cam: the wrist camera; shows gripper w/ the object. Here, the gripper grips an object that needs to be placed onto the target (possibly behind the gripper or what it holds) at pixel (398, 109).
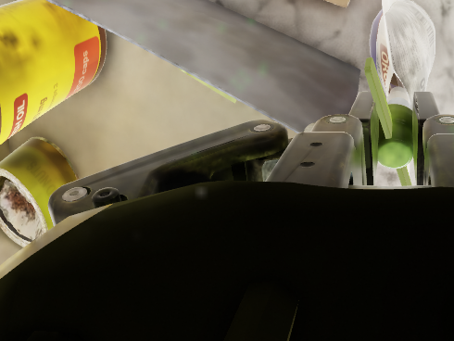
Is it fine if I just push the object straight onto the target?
No. Tilt the object's tail end 10° to the near side, pivoting on its leading end. Move the object 1.6 mm right. Then push it straight on.
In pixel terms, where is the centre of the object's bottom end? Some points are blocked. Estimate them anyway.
(394, 120)
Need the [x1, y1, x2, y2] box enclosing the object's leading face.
[371, 101, 417, 139]
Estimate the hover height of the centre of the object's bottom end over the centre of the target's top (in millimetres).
10.8
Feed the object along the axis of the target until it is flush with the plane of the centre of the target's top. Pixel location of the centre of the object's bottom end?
(394, 109)
